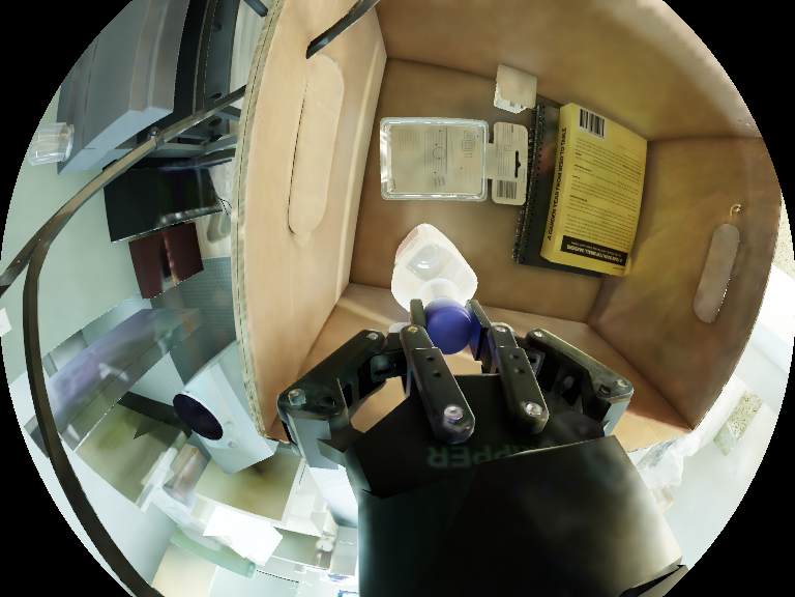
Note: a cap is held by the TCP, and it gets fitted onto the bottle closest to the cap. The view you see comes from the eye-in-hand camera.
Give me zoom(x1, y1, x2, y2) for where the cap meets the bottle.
zoom(390, 270, 500, 380)
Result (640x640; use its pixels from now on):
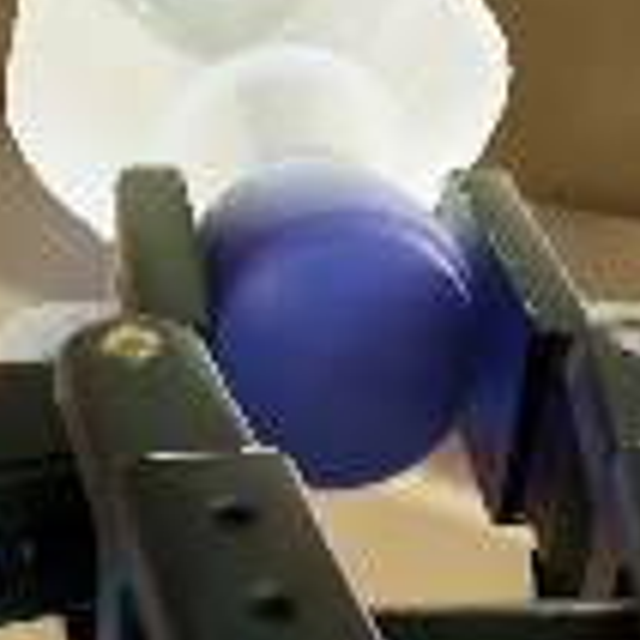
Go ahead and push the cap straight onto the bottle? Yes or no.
No. Swing the cap's rear end 4 degrees to the left and 9 degrees away from the viewer, pivoting on its leading end. Then slide it straight on.
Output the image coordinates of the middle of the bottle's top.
(298, 238)
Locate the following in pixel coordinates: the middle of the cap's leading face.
(308, 289)
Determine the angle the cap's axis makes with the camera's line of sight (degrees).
20 degrees
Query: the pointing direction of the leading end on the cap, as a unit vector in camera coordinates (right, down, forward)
[0.01, -0.23, 0.97]
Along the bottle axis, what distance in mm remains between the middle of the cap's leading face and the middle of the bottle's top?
13.9 mm
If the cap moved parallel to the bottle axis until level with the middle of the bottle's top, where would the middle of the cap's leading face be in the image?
(294, 233)
